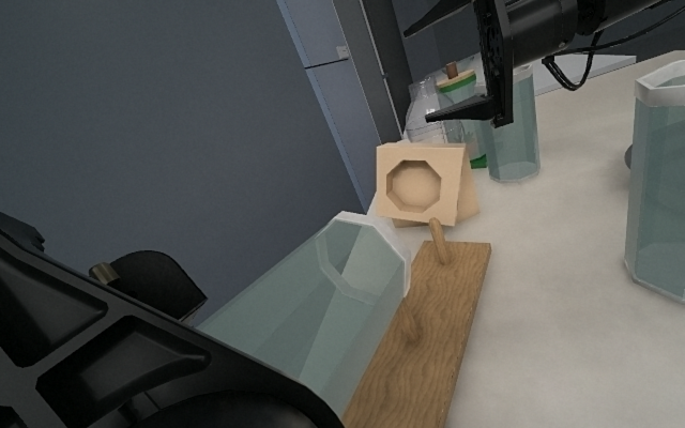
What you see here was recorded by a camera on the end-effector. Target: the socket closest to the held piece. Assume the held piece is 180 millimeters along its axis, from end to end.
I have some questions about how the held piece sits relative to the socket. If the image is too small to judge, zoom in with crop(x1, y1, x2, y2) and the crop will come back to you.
crop(200, 110, 490, 400)
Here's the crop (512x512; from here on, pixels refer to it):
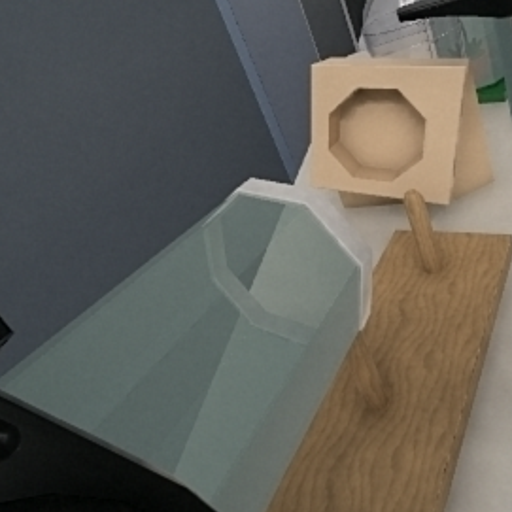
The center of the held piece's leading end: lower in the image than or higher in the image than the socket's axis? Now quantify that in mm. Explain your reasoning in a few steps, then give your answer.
Leading end at [288, 259], socket at [374, 135]
Gap along the axis ≈ 206.9 mm
Pushed straight in, it lands at [381, 142]
Its miss has a component of 5.3 px down in the image
Scale that way ≈ 1.15 px/mm
Offset = 5.3 / 1.15 = 4.6 mm
Final answer: Lower, 4.6 mm
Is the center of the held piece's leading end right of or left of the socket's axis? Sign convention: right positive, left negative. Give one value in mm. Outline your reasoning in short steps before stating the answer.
Leading end at [288, 259], socket at [374, 135]
Gap along the axis ≈ 206.9 mm
Pushed straight in, it lands at [381, 142]
Its miss has a component of 7.6 px right
Scale that way ≈ 1.21 px/mm
Offset = 7.6 / 1.21 = 6.3 mm
Final answer: 6.3
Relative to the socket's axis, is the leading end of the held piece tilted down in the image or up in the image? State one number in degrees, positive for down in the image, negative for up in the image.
-6
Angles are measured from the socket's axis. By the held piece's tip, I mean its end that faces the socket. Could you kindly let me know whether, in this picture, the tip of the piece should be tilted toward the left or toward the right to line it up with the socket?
The tip should be tilted toward the left.
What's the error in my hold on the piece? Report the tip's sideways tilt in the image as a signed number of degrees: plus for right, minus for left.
5°
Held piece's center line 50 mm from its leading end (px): [228, 330]
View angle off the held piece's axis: 45°
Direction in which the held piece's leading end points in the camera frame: [0.52, -0.41, 0.75]
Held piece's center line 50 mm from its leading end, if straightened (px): [237, 323]
